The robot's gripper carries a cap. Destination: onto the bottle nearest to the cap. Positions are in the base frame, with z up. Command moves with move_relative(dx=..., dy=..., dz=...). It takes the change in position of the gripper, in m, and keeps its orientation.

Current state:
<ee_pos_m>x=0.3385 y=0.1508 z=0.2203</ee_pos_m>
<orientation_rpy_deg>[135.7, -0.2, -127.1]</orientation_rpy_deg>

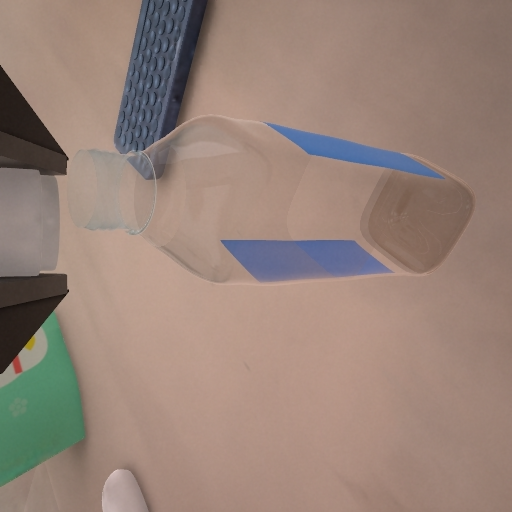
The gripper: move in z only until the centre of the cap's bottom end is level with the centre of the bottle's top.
move_relative(dx=0.0000, dy=0.0000, dz=-0.0105)
